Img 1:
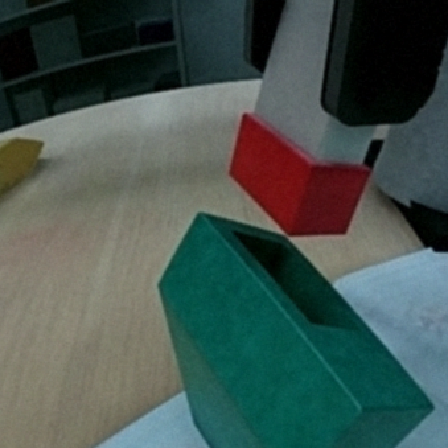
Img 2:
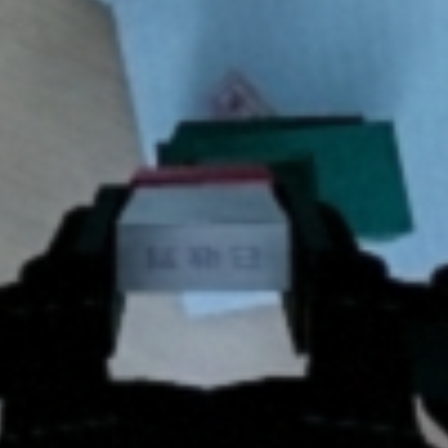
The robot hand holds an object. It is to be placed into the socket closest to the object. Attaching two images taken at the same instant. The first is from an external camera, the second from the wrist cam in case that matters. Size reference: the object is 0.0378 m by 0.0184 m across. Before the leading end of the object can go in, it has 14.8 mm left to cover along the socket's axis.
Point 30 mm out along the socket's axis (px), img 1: (360, 193)
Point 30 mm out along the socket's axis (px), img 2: (261, 167)
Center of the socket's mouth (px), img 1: (295, 278)
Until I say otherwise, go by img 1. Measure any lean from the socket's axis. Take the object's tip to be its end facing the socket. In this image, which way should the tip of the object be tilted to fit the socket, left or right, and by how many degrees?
Left, 16 degrees
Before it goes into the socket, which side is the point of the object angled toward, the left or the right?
It's angled toward the right.
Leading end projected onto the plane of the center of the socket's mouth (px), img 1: (256, 242)
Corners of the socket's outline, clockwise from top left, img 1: (230, 229), (283, 244), (362, 331), (311, 323)
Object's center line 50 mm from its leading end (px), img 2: (202, 239)
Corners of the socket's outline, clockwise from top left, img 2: (182, 160), (312, 148), (323, 218), (189, 231)
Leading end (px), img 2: (202, 198)
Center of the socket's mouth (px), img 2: (252, 189)
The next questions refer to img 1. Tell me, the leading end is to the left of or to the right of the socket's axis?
Left
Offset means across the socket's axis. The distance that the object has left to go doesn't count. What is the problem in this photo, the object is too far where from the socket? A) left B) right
A
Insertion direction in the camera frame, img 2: [-0.02, 0.33, 0.94]
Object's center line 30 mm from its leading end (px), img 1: (314, 105)
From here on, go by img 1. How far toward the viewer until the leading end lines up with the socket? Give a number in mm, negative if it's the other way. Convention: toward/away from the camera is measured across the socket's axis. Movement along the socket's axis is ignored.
8
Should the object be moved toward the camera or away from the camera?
toward the camera
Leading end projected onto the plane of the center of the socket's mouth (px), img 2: (201, 206)
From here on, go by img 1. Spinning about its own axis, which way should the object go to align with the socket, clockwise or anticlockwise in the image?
It should go anticlockwise.
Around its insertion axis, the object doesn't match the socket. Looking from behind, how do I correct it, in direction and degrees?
Counter-clockwise by 5°
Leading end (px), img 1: (284, 202)
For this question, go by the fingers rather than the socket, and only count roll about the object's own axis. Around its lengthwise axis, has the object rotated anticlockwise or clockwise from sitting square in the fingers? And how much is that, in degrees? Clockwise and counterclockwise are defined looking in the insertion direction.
0°
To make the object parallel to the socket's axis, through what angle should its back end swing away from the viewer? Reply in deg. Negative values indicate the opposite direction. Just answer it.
14
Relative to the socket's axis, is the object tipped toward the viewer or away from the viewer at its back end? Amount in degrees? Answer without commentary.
Toward, 14°
